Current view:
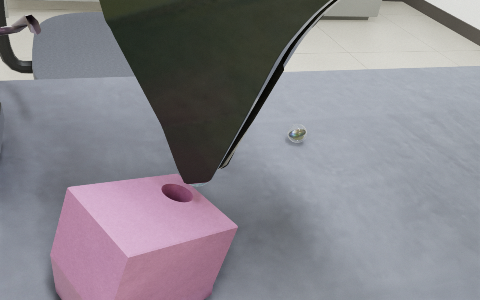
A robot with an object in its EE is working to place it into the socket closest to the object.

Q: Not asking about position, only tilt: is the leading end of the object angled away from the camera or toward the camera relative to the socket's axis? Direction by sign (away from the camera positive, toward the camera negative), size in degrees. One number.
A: -3

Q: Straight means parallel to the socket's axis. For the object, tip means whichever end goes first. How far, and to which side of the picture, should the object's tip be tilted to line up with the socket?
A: 9° to the left

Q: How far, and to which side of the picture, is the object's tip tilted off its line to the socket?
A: 9° to the right
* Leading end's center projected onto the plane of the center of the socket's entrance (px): [191, 193]

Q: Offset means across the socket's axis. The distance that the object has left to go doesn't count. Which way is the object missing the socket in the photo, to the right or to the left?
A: It's missing it to the right.
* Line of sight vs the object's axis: 66°
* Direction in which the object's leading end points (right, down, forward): [-0.20, 0.93, 0.32]

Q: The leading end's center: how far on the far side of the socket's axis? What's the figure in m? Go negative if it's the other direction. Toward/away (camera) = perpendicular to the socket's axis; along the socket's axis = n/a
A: 0.0041

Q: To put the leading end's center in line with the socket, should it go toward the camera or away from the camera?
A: Toward
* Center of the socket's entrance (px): [177, 192]
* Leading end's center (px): [194, 184]
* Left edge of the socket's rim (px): [161, 187]
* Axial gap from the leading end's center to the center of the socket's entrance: 0.0044 m
